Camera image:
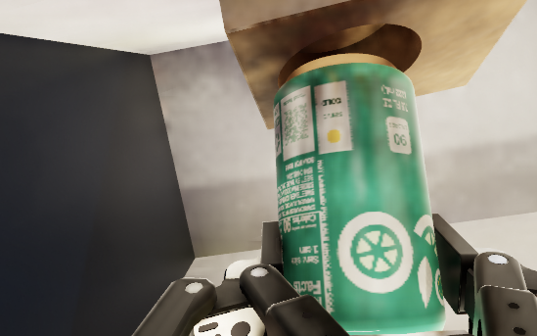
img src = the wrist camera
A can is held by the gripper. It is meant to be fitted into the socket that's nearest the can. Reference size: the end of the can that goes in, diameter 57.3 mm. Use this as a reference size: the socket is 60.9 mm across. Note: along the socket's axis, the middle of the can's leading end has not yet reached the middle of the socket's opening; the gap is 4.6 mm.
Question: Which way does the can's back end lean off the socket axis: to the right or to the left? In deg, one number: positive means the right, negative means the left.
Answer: -8

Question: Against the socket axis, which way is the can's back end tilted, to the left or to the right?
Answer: left

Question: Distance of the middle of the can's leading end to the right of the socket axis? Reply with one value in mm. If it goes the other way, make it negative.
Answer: -4.5

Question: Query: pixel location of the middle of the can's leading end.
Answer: [340, 81]

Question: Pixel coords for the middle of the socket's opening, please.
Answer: [348, 69]

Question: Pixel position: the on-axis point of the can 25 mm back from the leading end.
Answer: [345, 137]

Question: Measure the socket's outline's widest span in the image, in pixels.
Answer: 150 px

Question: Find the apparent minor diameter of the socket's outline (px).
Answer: 67 px

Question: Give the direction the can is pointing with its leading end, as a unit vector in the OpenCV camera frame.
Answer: [-0.04, -0.97, 0.26]

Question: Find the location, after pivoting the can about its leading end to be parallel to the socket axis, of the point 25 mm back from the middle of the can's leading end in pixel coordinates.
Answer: [354, 136]

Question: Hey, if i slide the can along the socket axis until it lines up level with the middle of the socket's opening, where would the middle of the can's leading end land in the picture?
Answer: [337, 71]

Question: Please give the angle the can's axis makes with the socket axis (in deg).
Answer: 8°
